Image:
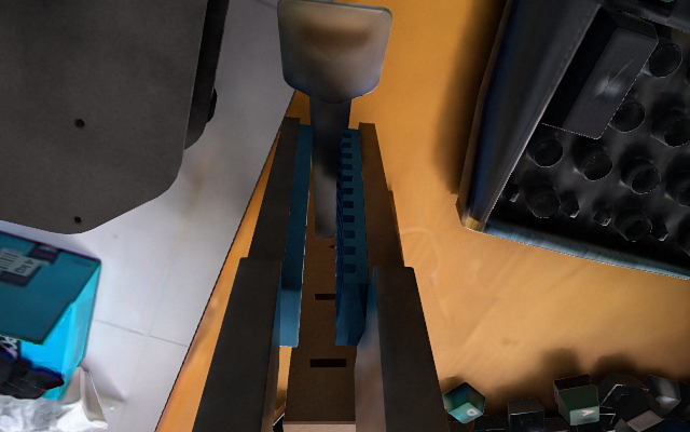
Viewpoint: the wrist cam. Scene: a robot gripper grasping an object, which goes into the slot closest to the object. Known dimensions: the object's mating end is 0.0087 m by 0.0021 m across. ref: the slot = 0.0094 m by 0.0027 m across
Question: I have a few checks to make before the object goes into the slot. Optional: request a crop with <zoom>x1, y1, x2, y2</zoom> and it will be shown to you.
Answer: <zoom>210, 110, 440, 340</zoom>
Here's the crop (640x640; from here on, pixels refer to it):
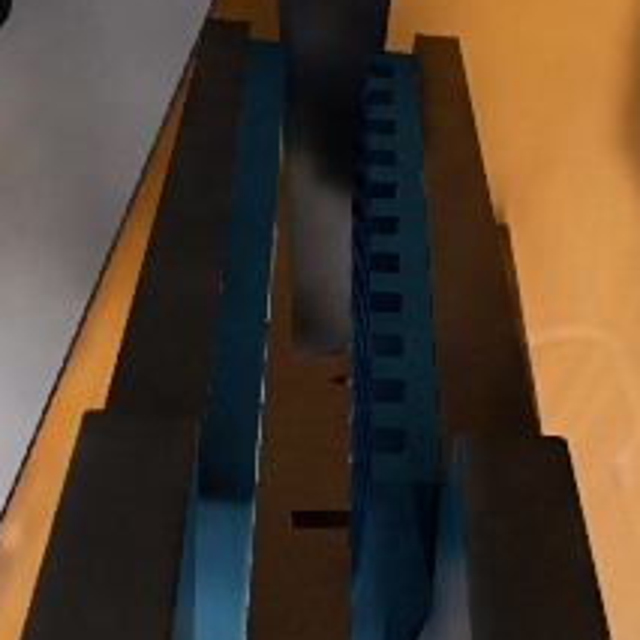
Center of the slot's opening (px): (334,518)
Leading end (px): (319,358)
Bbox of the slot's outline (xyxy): [289, 509, 379, 528]
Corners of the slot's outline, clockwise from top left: (290,510), (378,509), (379,527), (289,528)
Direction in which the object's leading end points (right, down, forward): [-0.07, 0.79, 0.61]
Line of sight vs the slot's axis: 48°
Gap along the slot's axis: 2.27 cm
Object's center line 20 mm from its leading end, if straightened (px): (311,170)
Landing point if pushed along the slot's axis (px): (327,538)
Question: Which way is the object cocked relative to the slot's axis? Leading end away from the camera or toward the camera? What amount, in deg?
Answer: 5° away
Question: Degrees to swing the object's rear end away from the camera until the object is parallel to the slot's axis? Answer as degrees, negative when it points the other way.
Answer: +5
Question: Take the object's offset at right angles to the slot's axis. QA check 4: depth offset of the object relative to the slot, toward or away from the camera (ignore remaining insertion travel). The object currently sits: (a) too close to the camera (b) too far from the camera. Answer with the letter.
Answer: a
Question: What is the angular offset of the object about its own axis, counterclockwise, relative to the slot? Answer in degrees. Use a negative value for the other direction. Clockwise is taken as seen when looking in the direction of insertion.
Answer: 0
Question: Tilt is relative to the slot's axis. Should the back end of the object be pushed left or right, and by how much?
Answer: Left, 4°
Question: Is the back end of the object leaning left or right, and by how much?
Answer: Right, 4°
